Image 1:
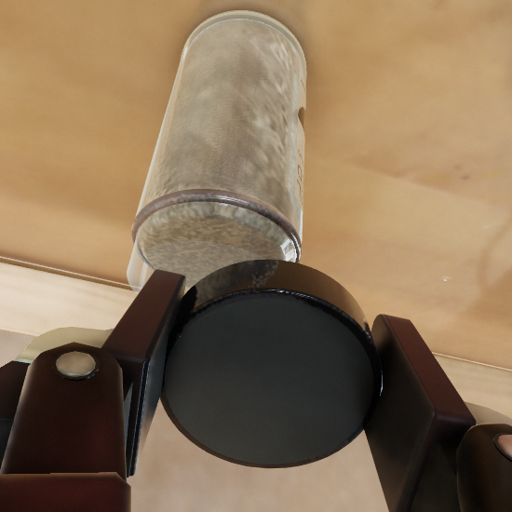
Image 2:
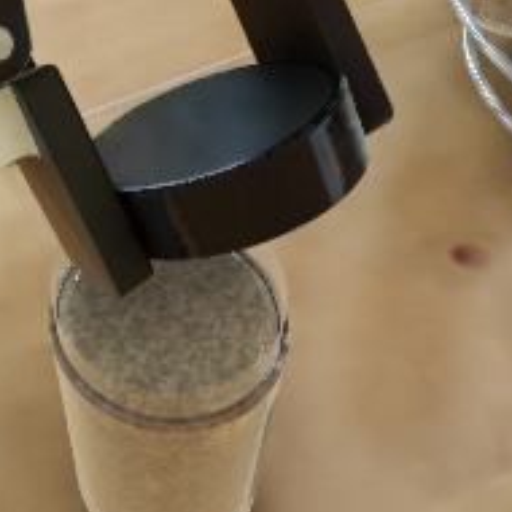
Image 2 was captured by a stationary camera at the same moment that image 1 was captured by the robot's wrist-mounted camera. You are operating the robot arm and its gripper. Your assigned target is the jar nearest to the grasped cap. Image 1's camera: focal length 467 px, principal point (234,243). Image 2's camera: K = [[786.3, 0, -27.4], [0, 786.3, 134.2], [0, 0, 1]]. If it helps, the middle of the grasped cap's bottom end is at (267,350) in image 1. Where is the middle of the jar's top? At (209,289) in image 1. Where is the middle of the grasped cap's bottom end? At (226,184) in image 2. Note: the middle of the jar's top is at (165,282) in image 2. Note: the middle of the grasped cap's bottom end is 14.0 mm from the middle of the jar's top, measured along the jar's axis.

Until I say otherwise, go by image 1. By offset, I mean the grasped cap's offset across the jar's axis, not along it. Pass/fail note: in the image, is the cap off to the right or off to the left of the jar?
Off to the right
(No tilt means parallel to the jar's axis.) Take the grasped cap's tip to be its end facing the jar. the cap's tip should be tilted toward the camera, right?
yes
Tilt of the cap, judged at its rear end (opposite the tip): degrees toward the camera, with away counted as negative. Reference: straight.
32°
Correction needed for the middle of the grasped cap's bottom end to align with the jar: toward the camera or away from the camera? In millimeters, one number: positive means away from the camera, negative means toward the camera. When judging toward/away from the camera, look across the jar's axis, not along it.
1.5
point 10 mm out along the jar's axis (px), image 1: (203,328)
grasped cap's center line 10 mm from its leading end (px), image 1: (267,380)
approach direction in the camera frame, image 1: [0.11, -0.82, 0.56]
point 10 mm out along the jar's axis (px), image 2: (165,249)
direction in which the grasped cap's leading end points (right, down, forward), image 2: [0.42, 0.87, 0.26]
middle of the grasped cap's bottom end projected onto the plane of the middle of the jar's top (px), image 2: (221,233)
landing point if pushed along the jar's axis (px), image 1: (271,293)
